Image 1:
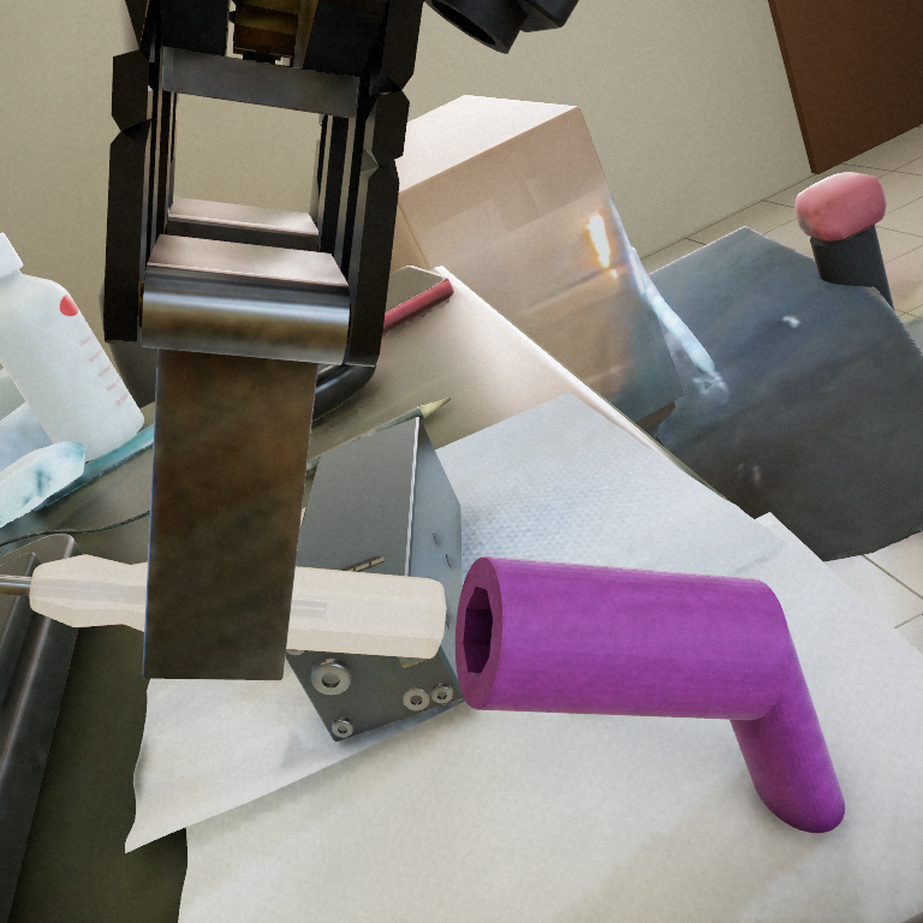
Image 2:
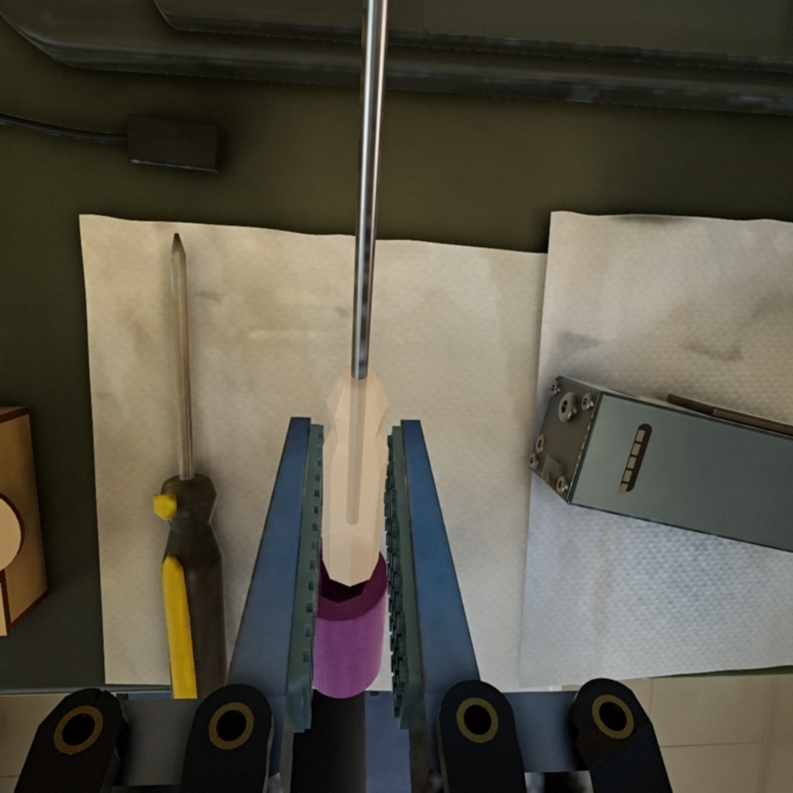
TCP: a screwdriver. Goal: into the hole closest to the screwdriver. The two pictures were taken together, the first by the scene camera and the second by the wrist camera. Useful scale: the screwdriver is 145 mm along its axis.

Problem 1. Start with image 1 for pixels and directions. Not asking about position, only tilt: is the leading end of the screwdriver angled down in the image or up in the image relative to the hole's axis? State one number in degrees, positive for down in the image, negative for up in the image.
1
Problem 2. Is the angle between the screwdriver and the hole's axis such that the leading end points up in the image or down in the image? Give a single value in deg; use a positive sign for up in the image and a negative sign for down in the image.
-1
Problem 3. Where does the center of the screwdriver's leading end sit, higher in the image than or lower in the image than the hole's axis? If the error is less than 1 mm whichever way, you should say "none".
Higher
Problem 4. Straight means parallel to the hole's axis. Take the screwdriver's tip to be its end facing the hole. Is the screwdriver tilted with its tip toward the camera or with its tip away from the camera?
It's tilted 2° with its tip toward the camera.
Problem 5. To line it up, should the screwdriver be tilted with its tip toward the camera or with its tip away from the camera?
Tilt it 2° with its tip away from the camera.
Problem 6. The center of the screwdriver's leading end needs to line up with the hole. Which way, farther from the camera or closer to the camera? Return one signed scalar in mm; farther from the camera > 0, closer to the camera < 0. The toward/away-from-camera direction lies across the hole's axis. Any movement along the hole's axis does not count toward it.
-2.5
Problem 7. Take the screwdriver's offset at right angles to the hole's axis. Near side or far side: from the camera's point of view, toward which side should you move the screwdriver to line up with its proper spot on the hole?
Near side
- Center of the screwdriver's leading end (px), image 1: [437, 618]
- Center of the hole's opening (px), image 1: [477, 631]
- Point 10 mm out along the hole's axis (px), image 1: [427, 628]
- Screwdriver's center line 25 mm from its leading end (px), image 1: [309, 608]
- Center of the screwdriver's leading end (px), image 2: [350, 563]
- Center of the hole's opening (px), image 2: [339, 574]
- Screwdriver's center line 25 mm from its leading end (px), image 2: [352, 513]
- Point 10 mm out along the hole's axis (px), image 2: [339, 557]
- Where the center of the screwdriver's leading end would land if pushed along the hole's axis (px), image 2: [350, 576]
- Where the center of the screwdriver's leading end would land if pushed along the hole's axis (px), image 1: [473, 620]
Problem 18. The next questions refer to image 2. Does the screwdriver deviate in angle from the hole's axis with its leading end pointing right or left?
Left
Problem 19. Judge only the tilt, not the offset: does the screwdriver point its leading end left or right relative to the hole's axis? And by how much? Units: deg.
2° left
